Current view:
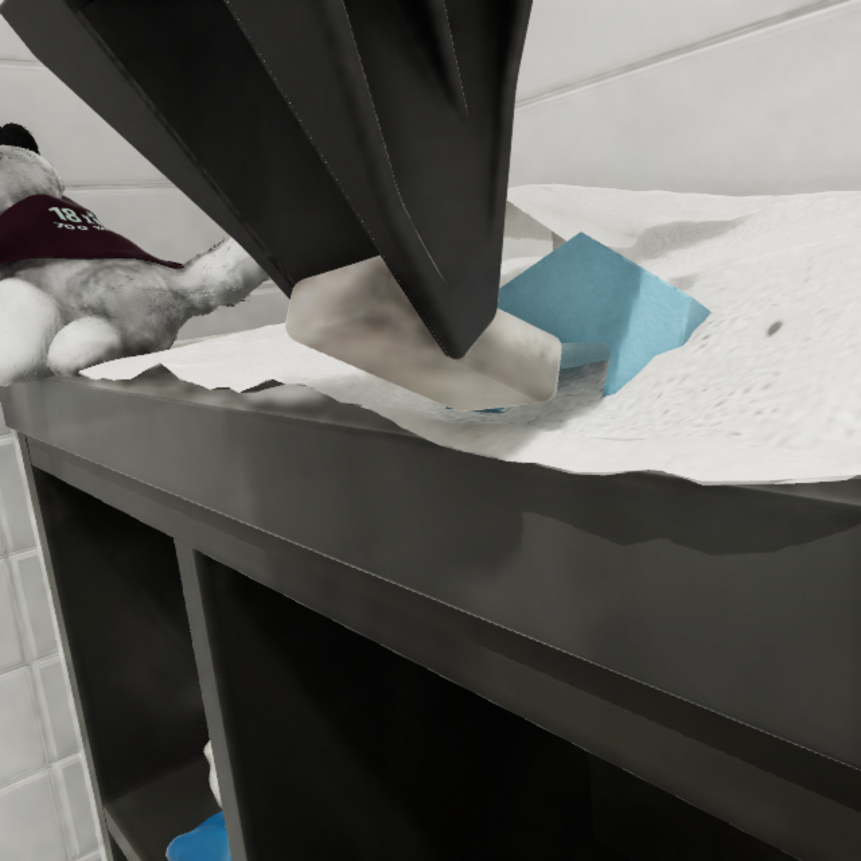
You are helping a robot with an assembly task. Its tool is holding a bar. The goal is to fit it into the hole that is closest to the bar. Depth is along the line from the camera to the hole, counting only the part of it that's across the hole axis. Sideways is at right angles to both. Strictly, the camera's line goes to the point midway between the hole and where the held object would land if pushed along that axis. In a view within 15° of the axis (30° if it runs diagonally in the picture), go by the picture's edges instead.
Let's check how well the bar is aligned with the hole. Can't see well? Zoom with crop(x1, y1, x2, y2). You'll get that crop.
crop(250, 190, 650, 590)
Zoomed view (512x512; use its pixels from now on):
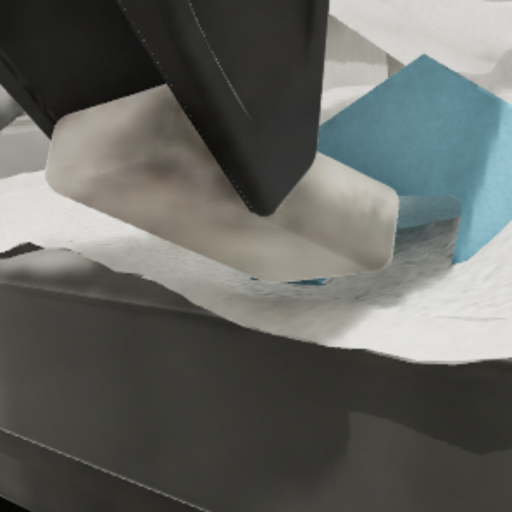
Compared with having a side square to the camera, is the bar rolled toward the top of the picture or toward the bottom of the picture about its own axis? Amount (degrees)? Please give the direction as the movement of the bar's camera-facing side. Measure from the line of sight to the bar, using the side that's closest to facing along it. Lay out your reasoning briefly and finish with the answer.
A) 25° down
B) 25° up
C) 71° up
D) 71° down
Across its leading end, its midline runs from (333, 278) to (340, 202)
Square to the camera, that would run from (319, 276) to (354, 203)
So it's rolled about 25° toward the top of the picture
Answer: B
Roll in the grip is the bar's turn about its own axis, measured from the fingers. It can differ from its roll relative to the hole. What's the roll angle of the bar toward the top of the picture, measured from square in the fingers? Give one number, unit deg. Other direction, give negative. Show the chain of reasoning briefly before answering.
Across its leading end, its midline runs from (333, 278) to (340, 202)
Square in the fingers, that would run from (329, 278) to (344, 202)
So it's rolled about 7° toward the top of the picture
Answer: +7
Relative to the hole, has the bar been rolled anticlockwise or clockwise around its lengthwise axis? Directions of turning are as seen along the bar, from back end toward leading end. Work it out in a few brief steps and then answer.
Across its leading end, its midline runs from (333, 278) to (340, 202)
Matched to the hole, that would run from (329, 278) to (344, 202)
So it's rolled about 7° anticlockwise
Answer: Anticlockwise
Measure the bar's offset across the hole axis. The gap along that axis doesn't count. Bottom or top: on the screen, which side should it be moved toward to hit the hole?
top
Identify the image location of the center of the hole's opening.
(383, 241)
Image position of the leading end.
(337, 240)
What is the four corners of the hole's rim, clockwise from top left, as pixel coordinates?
(328, 197), (465, 194), (446, 290), (309, 283)
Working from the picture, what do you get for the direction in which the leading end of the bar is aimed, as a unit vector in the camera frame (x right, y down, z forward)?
[0.68, 0.24, 0.69]
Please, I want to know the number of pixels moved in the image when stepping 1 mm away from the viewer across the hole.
4.7
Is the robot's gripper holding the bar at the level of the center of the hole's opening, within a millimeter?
No
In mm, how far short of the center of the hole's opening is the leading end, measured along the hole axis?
11.6 mm
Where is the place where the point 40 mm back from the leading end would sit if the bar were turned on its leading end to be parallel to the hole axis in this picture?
(149, 152)
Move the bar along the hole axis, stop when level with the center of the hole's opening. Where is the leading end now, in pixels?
(380, 260)
